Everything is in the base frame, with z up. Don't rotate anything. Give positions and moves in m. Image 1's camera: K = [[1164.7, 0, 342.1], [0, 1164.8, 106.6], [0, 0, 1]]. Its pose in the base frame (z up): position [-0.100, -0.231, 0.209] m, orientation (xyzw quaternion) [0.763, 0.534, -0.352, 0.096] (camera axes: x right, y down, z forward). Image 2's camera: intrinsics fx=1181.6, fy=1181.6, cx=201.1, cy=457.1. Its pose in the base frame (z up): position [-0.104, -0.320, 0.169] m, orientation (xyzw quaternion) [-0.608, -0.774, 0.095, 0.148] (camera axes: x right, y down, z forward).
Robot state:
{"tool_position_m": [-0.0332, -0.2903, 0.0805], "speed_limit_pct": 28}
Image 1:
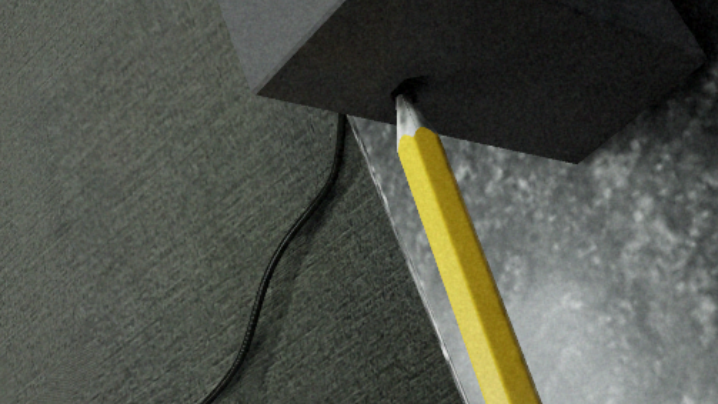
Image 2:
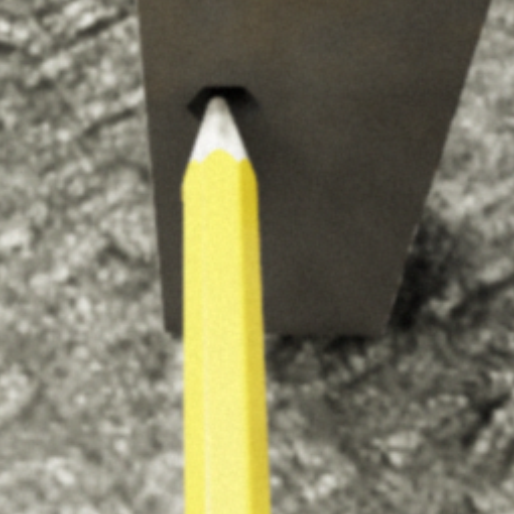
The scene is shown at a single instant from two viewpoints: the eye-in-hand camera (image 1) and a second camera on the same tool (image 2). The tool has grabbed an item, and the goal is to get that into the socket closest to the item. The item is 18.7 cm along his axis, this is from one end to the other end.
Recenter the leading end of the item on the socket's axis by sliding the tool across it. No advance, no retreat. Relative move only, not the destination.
[-0.0002, 0.0010, -0.0027]
